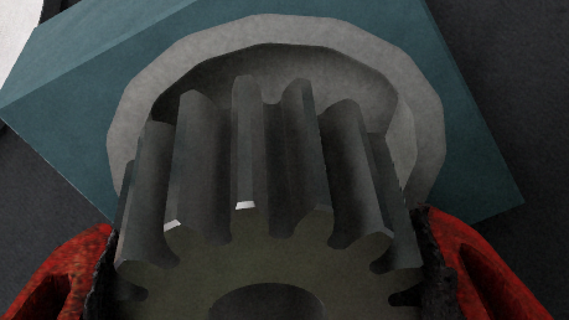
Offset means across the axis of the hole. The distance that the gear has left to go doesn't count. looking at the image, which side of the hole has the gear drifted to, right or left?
left
